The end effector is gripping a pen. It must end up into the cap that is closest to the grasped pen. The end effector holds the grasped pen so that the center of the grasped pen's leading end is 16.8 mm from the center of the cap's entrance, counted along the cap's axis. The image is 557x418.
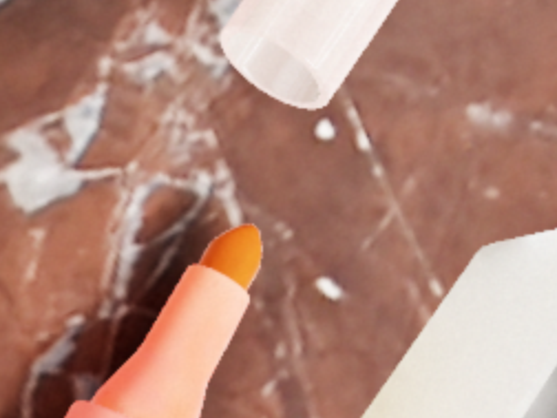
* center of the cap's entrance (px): (273, 68)
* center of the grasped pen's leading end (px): (249, 229)
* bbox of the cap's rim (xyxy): [230, 35, 317, 100]
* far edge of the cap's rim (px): (263, 85)
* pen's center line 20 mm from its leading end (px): (162, 385)
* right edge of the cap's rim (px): (315, 96)
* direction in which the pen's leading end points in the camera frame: [0.45, -0.83, 0.33]
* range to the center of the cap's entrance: 21.4 cm
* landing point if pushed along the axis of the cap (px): (326, 112)
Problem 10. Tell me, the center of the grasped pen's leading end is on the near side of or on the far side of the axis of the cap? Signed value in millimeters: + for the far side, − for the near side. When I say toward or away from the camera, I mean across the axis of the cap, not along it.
2
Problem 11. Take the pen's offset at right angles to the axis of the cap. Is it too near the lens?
No
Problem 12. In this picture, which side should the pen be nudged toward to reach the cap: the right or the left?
It should be nudged toward the left.
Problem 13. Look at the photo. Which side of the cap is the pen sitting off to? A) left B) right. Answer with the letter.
B
